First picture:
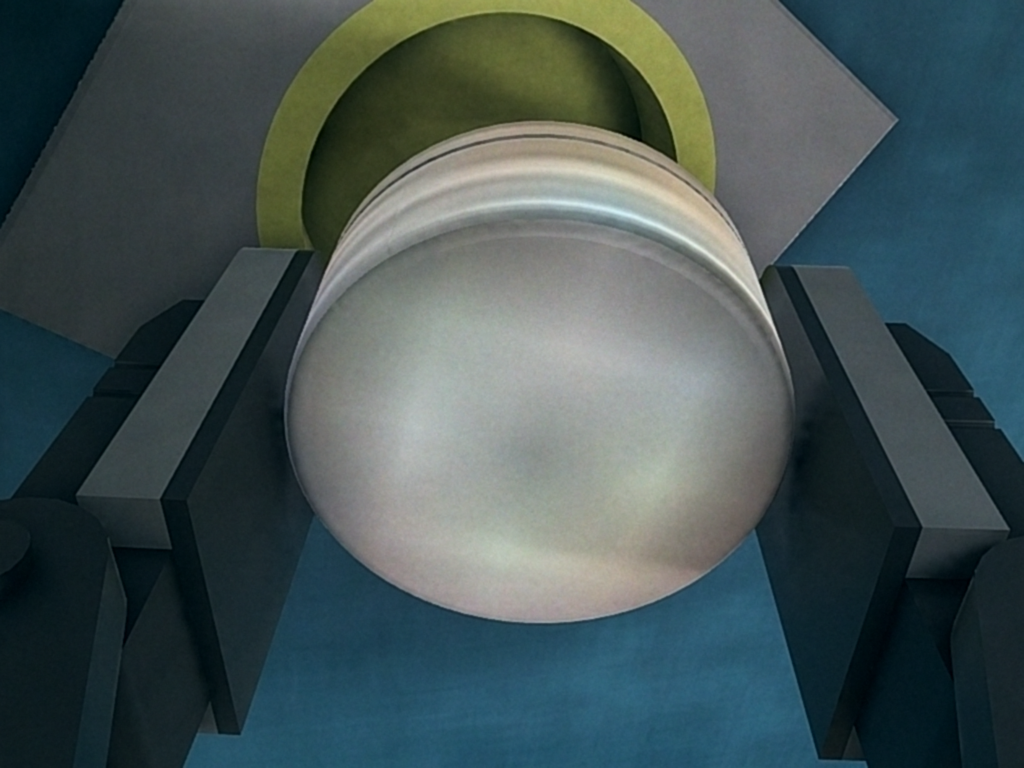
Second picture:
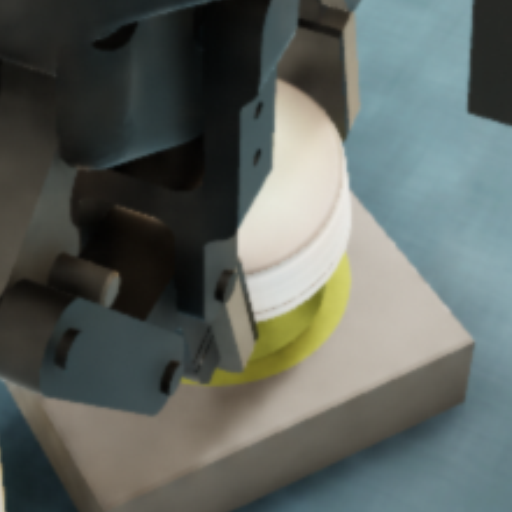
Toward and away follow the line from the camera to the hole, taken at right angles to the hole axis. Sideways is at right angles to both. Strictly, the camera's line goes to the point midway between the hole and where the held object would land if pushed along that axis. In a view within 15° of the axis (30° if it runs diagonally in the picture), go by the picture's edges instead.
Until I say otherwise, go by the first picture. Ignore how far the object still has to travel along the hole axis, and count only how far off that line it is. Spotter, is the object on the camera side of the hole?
No

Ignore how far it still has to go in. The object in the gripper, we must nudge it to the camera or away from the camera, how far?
To the camera, 3.8 mm.

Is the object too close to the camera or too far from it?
Too far

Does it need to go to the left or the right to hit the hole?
right

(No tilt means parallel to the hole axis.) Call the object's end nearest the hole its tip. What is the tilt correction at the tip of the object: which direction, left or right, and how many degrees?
Left, 14.3°
